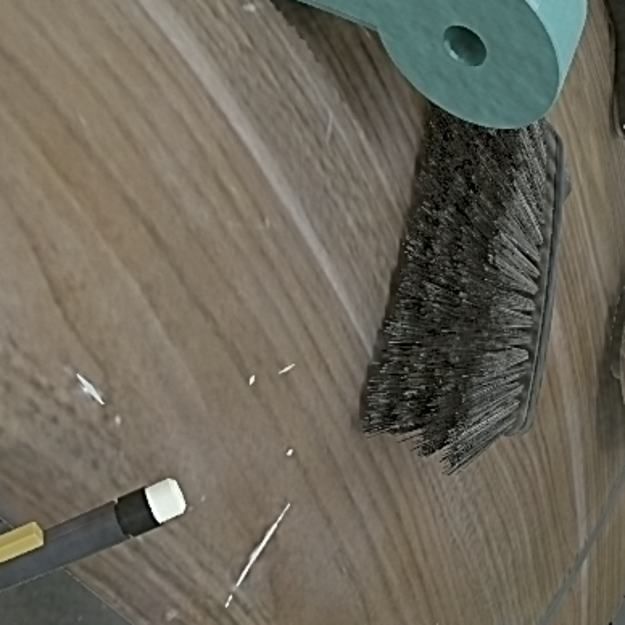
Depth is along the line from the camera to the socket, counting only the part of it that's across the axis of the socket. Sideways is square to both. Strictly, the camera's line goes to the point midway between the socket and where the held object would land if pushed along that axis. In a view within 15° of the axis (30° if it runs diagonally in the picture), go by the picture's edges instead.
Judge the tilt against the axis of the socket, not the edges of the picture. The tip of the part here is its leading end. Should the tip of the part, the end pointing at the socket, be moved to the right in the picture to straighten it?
No

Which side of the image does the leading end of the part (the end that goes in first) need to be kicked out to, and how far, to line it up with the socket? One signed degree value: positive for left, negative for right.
26.6°

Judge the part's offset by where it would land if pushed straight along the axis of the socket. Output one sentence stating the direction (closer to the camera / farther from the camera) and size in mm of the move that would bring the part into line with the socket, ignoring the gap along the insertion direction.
Move it 2.1 mm closer to the camera.

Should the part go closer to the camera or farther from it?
Closer

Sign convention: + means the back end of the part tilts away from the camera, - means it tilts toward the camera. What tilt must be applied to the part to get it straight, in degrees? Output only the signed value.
-14.5

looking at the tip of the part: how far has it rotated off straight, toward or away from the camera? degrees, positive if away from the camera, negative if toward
-14.5°

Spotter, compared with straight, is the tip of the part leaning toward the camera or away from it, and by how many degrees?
Toward the camera, 14.5°

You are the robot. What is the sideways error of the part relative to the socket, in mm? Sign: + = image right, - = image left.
+1.9 mm

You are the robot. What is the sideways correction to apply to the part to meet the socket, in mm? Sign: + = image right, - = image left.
-1.9 mm

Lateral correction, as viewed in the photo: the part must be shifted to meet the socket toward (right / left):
Left
